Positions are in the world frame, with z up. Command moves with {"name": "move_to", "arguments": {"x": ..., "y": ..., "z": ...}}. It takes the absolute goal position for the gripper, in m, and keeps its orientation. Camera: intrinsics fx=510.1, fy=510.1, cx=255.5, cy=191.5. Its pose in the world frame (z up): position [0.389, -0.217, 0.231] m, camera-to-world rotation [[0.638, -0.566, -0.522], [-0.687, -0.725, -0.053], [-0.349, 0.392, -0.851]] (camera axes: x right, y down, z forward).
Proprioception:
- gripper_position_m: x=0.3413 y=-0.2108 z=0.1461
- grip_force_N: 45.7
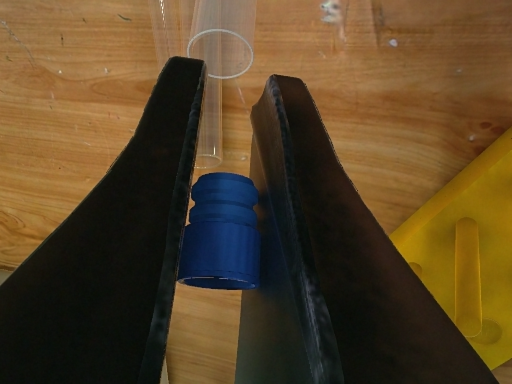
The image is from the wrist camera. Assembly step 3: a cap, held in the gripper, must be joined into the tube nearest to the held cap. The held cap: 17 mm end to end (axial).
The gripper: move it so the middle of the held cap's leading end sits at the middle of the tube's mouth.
{"name": "move_to", "arguments": {"x": 0.3490, "y": -0.1934, "z": 0.1301}}
